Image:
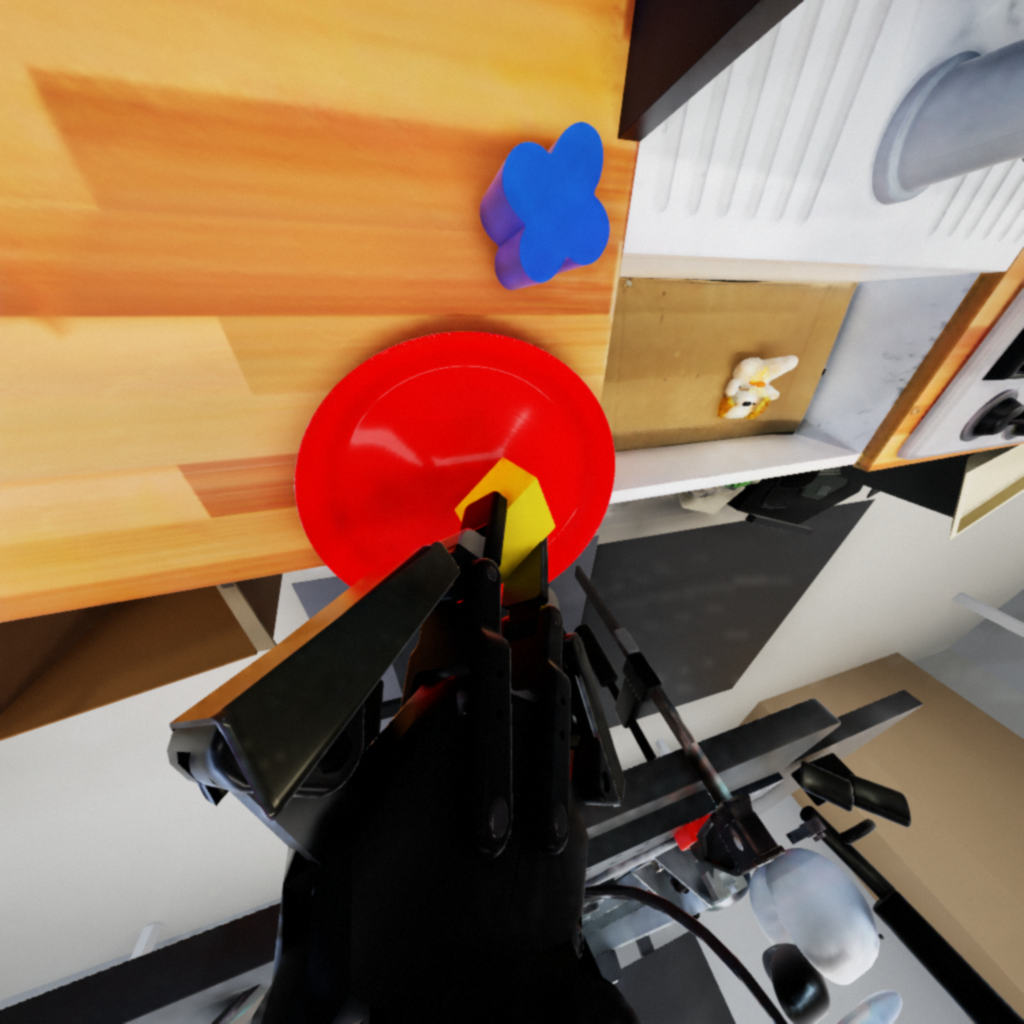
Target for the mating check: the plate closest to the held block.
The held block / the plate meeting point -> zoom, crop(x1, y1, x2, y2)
crop(180, 190, 740, 750)
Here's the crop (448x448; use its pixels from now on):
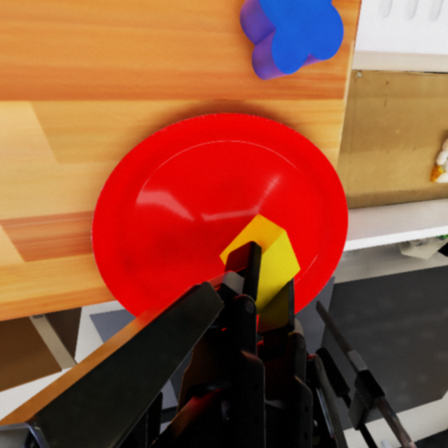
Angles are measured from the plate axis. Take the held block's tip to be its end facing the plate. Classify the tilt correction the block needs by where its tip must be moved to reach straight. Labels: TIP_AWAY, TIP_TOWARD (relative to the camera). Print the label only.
TIP_TOWARD
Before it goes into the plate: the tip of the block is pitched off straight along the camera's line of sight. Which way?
Away from the lens
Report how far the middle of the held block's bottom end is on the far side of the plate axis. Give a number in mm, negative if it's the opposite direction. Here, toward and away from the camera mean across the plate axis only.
-6
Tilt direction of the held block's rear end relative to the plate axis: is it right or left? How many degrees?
Right, 9 deg
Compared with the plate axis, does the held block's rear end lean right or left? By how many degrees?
Right, 9 deg
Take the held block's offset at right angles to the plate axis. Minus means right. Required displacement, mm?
8 mm
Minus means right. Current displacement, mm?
-8 mm
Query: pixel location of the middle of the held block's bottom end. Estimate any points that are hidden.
(247, 250)
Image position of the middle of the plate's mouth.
(237, 255)
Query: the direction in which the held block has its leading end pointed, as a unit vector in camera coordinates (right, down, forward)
[-0.39, -0.38, 0.84]
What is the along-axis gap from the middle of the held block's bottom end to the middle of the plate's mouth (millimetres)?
8 mm
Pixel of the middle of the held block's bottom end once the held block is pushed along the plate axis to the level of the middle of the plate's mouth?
(244, 245)
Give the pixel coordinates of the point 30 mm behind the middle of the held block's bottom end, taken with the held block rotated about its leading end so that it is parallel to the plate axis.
(257, 275)
